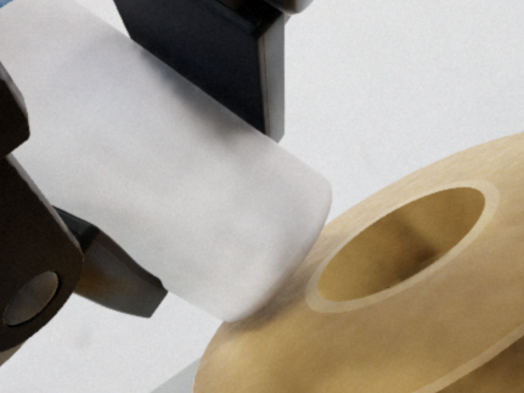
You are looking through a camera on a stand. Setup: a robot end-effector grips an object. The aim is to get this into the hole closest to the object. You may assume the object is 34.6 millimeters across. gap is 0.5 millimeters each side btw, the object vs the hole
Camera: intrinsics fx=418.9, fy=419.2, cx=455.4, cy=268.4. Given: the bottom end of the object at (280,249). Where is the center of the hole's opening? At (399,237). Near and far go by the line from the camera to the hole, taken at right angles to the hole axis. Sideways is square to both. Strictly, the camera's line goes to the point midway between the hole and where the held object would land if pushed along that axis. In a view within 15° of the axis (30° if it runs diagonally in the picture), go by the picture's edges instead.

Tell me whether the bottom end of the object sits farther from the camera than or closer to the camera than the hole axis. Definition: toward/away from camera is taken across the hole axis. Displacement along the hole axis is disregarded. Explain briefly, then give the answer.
Leading end at (280,249), hole at (399,237)
Gap along the axis ≈ 6.8 mm
Pushed straight in, it lands at (300,274)
Its miss has a component of 23.5 px farther from the camera
Scale that way ≈ 1.58 px/mm
Offset = 23.5 / 1.58 = 14.9 mm
Final answer: farther

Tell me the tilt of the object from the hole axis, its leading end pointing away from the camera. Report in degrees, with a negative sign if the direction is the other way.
+7

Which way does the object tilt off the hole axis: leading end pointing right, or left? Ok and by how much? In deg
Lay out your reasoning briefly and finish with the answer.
Leading end at (280,249)
30 mm back along its center line: (119,147)
If it were straight, that would be at (169,109)
The difference has a component of 61.2 px left
At about 6.43 px/mm, that's 61.2 / 6.43 = 9.5 mm
Its tail end leans asin(9.5 / 30) = 18° that way, so its leading end points right
Final answer: right, 18 deg
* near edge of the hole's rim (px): (433,263)
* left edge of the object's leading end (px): (226,313)
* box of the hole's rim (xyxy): [317, 187, 484, 300]
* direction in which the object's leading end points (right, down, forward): [0.62, 0.52, 0.59]
